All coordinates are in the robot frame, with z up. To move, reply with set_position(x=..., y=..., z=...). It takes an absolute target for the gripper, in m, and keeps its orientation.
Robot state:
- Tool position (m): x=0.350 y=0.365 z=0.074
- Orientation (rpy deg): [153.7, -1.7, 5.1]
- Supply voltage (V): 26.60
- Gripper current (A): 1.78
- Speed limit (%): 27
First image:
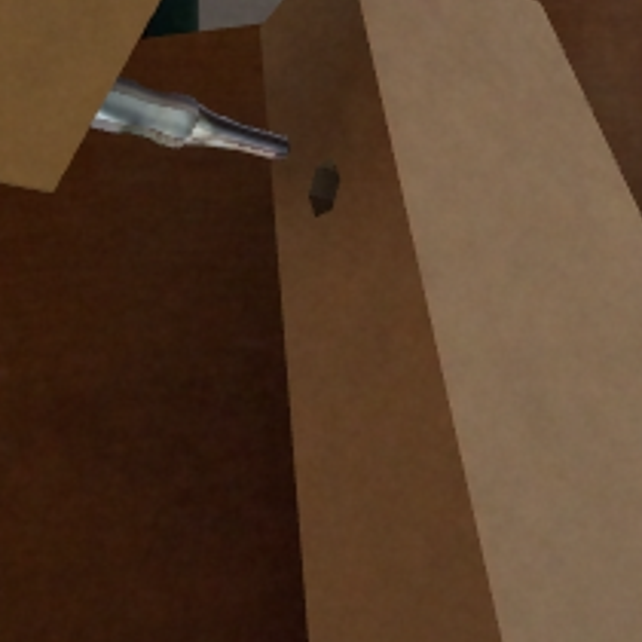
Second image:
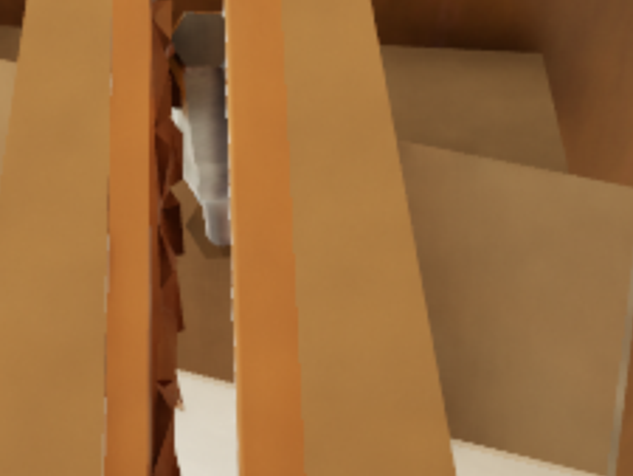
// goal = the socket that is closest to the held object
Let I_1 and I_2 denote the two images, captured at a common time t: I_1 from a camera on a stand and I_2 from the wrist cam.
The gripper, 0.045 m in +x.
set_position(x=0.395, y=0.365, z=0.074)
